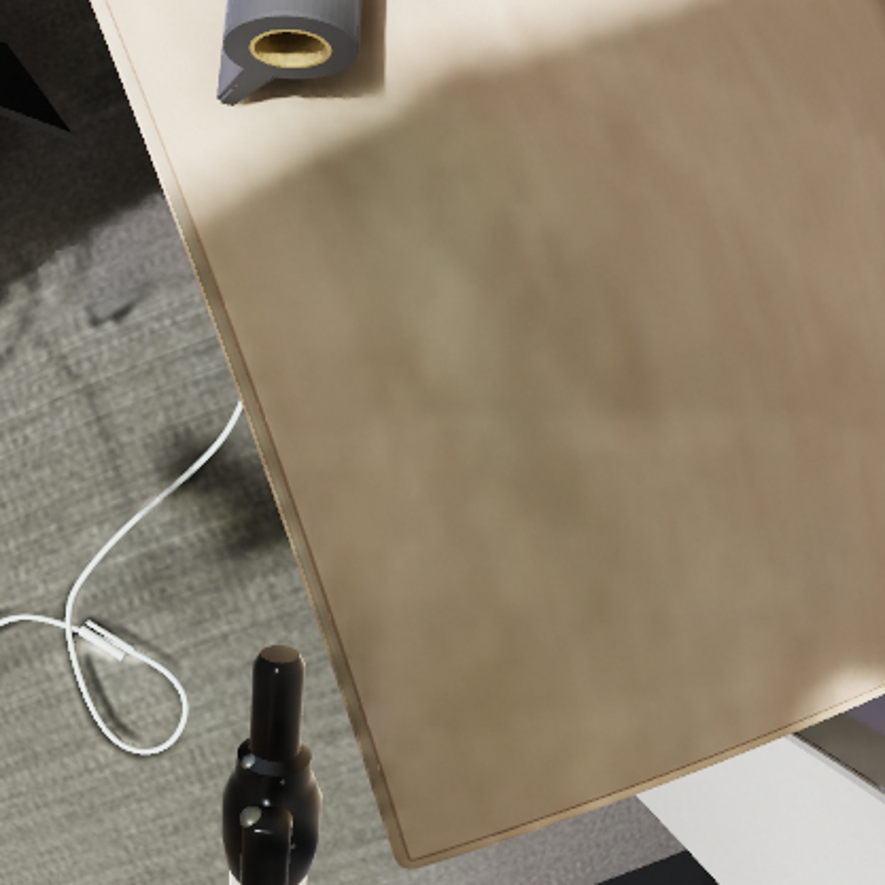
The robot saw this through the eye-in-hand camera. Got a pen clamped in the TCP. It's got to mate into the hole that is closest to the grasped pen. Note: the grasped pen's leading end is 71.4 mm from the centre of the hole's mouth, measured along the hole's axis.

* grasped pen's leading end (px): (279, 652)
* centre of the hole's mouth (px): (290, 49)
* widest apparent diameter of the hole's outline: 73 px
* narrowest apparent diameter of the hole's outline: 34 px
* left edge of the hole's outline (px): (254, 47)
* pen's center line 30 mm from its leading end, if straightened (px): (265, 882)
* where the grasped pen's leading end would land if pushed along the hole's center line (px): (318, 55)

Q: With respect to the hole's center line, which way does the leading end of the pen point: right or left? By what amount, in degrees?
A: left, 1 degree

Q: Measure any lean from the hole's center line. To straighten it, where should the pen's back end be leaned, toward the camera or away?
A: It should be leaned toward the camera.
